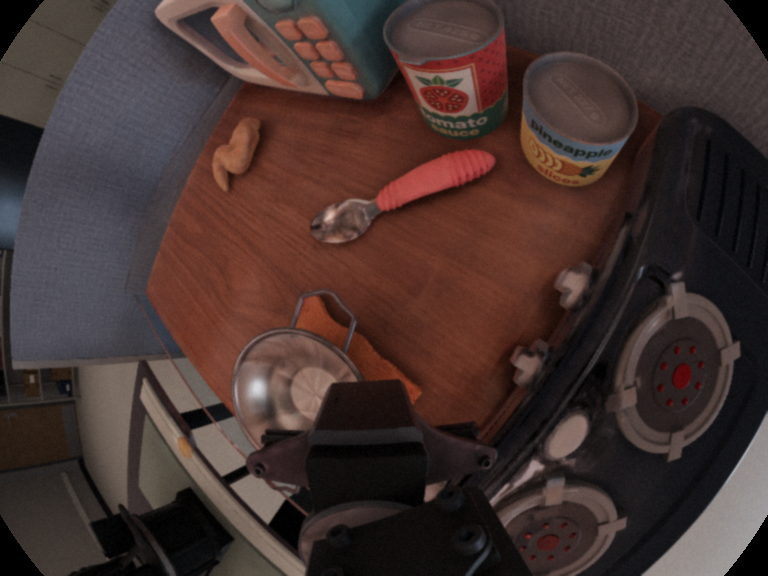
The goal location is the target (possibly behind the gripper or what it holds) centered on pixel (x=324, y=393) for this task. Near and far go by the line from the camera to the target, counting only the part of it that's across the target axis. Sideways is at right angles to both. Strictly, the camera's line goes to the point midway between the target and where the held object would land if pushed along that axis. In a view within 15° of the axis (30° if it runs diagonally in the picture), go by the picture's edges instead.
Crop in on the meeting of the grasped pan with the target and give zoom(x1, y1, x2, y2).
zoom(150, 176, 550, 576)
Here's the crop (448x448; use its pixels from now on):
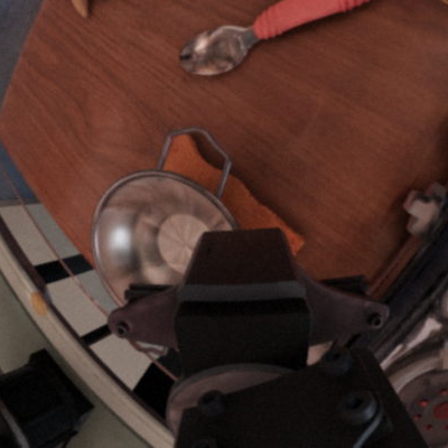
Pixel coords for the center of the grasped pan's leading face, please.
(186, 244)
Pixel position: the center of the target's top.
(195, 243)
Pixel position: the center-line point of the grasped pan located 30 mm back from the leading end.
(162, 261)
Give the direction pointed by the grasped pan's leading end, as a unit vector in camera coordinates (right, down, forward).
[0.23, 0.00, 0.97]
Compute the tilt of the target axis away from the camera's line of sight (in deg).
35°
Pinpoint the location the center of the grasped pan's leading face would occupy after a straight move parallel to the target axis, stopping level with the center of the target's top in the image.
(194, 241)
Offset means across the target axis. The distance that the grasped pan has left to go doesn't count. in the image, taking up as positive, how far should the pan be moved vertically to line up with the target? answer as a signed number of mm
-1.5 mm
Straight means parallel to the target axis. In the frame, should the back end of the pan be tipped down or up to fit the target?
up
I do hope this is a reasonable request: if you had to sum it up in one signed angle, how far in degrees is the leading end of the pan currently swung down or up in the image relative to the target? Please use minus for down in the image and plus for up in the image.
+7°
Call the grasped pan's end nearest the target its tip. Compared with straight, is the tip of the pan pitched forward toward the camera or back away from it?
The tip is pitched back away from the camera.
